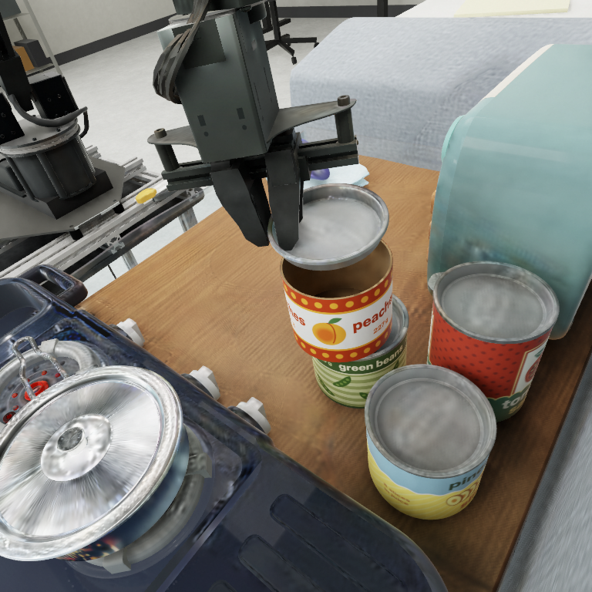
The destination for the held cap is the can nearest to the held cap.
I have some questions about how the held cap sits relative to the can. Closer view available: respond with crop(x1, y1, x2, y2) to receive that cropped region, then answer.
crop(230, 140, 450, 360)
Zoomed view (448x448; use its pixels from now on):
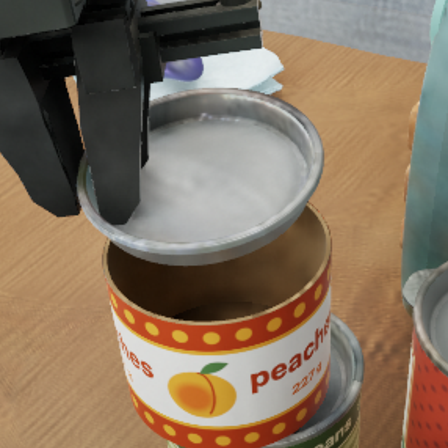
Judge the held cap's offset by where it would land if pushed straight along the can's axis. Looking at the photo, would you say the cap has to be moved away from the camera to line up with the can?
No
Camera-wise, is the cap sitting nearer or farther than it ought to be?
farther
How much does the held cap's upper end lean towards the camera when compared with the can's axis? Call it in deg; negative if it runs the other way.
5
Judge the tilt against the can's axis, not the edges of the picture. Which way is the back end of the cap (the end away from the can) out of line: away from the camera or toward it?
Toward it
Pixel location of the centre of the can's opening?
(214, 246)
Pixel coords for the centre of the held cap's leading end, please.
(201, 187)
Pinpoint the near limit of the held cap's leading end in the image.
(209, 265)
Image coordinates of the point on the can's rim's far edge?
(207, 182)
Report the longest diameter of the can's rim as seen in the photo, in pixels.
221 px
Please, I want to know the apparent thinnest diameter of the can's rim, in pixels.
138 px
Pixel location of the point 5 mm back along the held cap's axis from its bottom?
(198, 173)
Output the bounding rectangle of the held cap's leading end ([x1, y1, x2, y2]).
[94, 119, 311, 266]
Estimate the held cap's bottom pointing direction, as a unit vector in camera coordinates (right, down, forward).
[0.18, 0.65, 0.74]
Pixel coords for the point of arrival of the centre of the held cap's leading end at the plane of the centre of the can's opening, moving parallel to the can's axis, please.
(206, 240)
